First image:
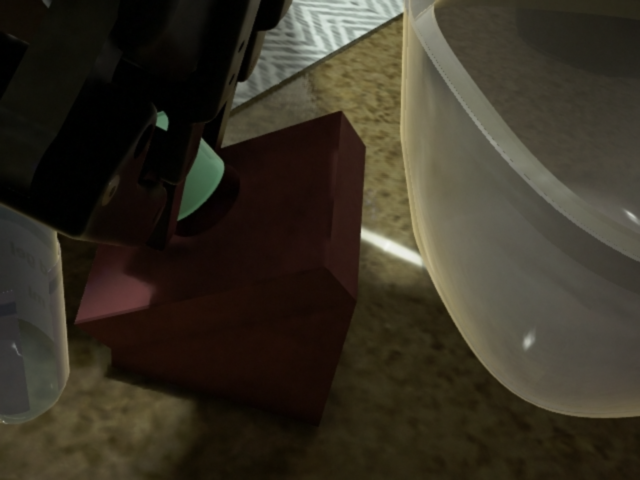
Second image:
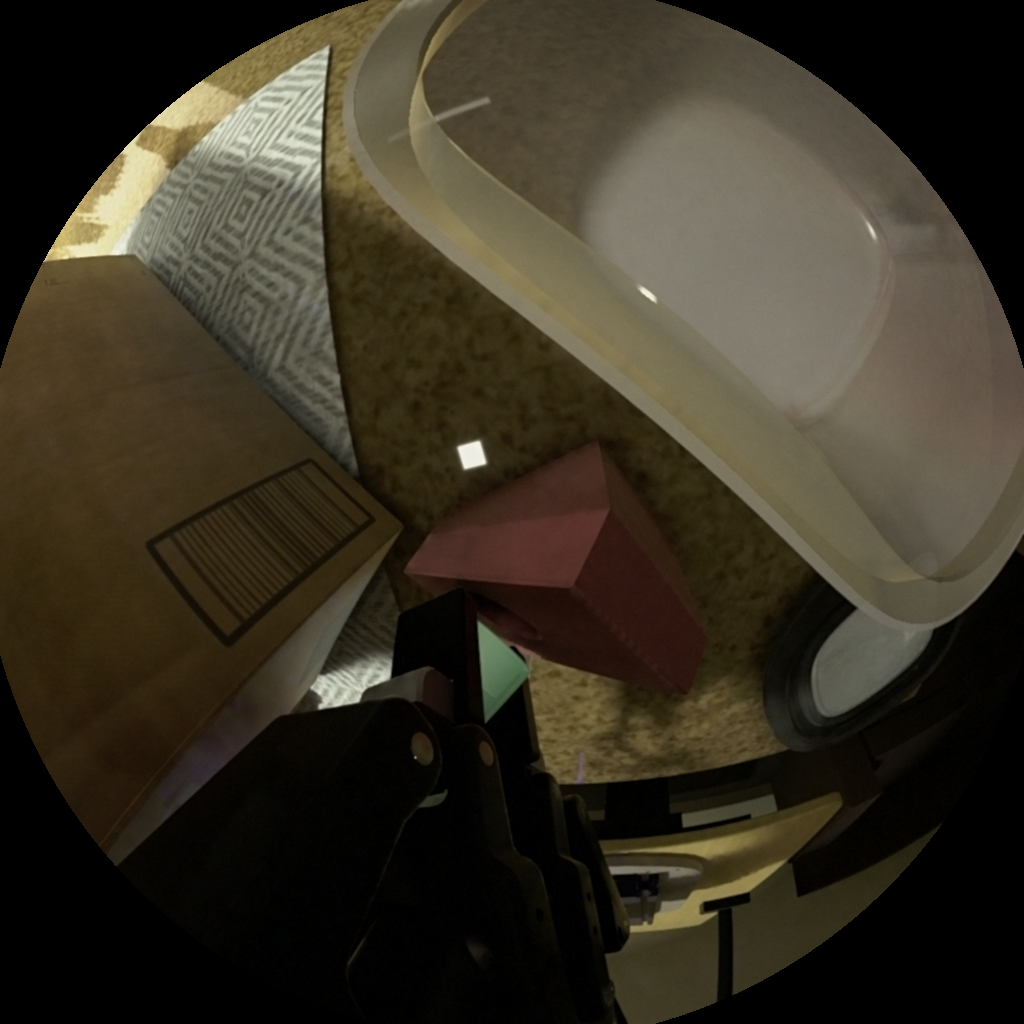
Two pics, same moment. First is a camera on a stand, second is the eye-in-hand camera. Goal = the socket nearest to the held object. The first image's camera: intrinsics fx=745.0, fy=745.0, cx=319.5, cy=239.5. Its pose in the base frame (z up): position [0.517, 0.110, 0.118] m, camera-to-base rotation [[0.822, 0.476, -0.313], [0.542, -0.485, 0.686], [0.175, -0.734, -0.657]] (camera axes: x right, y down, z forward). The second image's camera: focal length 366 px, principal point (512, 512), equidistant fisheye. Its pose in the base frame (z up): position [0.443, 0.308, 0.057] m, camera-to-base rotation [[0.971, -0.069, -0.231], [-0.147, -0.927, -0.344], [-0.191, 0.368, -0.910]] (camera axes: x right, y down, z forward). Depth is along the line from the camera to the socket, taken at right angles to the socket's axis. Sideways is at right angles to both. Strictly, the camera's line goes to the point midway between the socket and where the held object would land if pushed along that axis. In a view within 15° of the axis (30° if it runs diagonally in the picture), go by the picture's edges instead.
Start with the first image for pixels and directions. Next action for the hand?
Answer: Swing the held object's rear end 13° towards the camera, pivoting on its leading end. Move the held object 0.0033 m away from the camera. Then push it straight in.
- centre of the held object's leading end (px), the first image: (191, 190)
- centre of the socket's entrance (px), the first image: (201, 199)
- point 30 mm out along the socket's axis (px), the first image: (137, 133)
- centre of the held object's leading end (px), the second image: (498, 643)
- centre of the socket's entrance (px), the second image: (500, 616)
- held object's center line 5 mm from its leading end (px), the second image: (485, 656)
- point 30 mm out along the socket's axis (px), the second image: (444, 707)
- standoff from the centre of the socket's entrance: 0.0070 m
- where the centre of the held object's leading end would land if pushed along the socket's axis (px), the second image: (510, 622)
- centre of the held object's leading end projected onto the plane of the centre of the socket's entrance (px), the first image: (205, 205)

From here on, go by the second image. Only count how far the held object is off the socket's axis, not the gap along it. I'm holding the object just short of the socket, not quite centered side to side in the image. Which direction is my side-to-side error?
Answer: Rightward.

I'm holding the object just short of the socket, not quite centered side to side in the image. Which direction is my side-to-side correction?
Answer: Leftward.

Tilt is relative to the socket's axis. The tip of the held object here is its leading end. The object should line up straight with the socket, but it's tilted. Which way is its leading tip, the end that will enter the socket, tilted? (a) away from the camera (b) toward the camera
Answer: b

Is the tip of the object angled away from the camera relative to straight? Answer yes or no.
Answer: no

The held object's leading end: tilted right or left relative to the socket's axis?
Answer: right
